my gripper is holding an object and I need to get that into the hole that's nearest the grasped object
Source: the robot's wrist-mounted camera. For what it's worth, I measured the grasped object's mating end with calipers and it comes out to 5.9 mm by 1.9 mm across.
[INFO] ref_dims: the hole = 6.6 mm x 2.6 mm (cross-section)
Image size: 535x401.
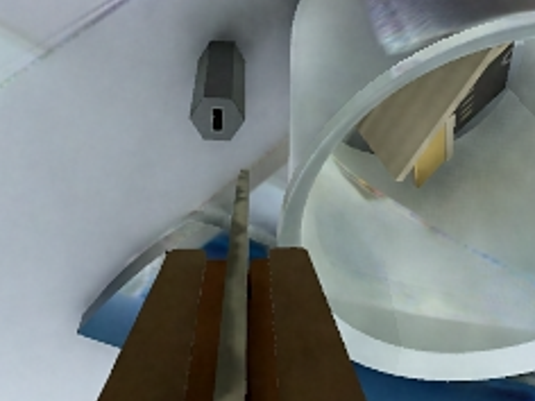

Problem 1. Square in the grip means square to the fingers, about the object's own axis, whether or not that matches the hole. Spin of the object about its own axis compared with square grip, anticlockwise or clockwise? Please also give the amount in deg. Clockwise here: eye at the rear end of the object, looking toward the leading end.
Can't tell exactly from this view: somewhere between 19 degrees clockwise and 9 degrees anticlockwise. I'd look again from closer, or from another side.
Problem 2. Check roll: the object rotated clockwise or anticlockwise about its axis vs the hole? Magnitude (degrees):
Can't tell exactly from this view: probably between 11 degrees clockwise and 16 degrees anticlockwise. I'd look again from closer, or from another side.
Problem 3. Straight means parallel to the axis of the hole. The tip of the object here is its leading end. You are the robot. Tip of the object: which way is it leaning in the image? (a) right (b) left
a
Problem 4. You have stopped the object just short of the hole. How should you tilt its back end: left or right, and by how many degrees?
Right, 2°
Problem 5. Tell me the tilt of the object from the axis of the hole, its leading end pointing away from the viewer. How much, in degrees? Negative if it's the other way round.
+23
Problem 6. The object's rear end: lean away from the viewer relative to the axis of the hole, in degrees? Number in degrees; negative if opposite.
-23
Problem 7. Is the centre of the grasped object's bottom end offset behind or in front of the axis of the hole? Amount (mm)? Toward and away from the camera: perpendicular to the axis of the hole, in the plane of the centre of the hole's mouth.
1.4 mm behind
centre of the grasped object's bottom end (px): [244, 171]
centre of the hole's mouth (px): [217, 119]
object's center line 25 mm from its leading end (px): [243, 196]
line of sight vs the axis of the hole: 30 degrees
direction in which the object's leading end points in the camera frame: [-0.01, -0.28, 0.96]
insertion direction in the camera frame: [-0.01, -0.63, 0.77]
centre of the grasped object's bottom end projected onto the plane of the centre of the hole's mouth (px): [244, 125]
